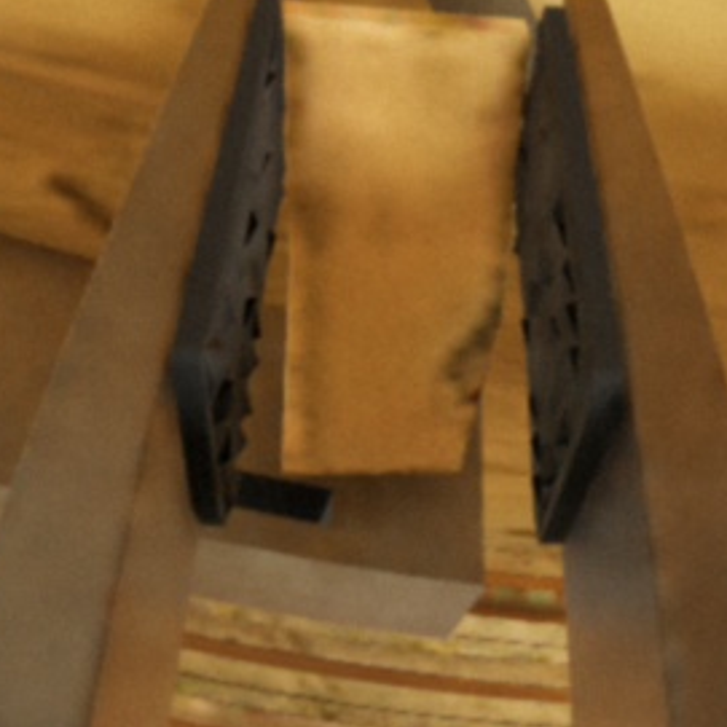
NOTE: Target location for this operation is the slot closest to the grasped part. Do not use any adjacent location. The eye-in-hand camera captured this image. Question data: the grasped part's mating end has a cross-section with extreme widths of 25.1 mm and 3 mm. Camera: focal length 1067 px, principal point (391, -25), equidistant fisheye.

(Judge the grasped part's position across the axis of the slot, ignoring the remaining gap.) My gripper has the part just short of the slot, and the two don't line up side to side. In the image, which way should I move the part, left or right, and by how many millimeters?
Left, 17 mm

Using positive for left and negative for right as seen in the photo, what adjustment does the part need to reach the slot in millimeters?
+17 mm

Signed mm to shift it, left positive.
17 mm

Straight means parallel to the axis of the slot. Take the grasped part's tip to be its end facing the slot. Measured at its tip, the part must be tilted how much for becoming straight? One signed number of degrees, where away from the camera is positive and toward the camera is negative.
-3°

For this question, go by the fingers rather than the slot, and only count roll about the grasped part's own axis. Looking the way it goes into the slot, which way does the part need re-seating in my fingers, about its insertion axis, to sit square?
Clockwise

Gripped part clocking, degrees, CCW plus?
+7°

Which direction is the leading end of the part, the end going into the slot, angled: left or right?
right

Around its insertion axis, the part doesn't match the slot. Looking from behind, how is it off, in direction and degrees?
Counter-clockwise by 7°

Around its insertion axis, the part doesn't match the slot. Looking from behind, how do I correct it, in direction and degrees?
Clockwise by 7°
